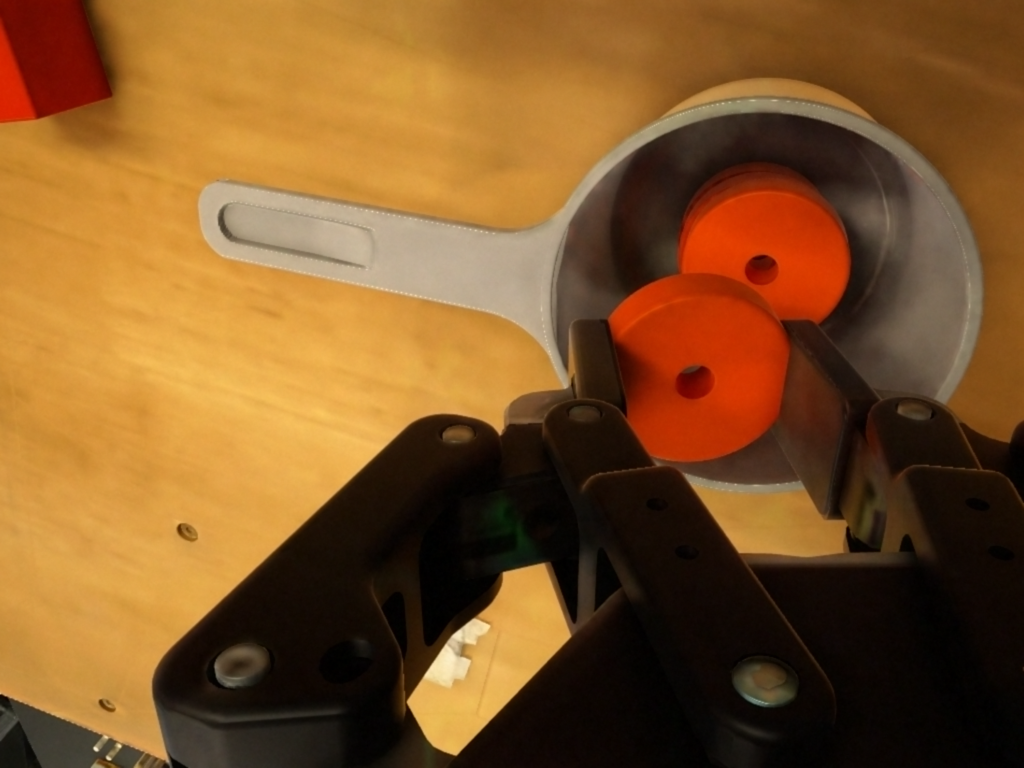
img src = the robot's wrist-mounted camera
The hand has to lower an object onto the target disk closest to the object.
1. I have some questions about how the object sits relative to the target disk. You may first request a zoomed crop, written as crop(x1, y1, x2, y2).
crop(500, 40, 970, 510)
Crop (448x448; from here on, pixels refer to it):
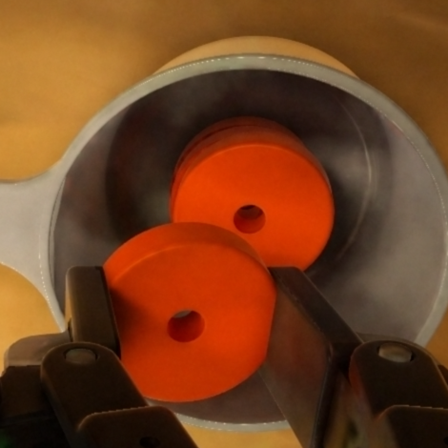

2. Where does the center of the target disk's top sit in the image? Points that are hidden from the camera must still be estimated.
[251, 219]

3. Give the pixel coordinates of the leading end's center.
[178, 302]

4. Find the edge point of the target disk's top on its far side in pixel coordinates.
[240, 289]

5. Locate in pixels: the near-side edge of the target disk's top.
[263, 142]

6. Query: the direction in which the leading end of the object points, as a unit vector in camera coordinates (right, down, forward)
[0.00, -0.52, 0.85]

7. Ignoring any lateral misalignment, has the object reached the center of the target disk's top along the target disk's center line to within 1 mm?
No

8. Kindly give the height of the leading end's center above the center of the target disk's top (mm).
38.1 mm

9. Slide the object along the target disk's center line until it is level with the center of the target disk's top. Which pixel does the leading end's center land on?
[193, 234]

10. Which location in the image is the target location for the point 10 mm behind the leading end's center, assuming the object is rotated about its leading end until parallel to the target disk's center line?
[174, 324]

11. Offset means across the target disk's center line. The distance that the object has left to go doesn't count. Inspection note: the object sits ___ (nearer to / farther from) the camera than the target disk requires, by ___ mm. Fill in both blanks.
Farther from, 5.4 mm

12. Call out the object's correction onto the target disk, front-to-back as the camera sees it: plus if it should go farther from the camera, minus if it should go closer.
-5.4 mm

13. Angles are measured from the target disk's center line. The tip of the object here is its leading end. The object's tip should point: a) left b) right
b

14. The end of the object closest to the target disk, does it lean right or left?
It leans left.

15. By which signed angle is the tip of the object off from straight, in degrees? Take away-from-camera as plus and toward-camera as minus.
-2°
